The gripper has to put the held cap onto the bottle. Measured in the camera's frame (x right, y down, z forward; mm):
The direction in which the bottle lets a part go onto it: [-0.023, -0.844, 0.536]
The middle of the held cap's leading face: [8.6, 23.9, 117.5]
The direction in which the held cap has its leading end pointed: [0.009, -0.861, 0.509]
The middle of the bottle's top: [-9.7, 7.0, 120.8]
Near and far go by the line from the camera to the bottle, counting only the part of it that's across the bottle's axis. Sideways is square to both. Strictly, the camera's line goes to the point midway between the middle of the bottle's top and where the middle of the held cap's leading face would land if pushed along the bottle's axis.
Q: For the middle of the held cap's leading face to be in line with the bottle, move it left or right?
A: left

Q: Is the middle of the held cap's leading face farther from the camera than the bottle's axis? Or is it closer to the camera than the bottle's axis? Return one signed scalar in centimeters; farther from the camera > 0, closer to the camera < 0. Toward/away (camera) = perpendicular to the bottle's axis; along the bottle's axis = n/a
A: 0.6

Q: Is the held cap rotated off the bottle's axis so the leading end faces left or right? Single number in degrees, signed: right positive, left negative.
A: 1.8

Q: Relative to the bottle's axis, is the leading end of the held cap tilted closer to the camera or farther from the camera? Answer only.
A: closer
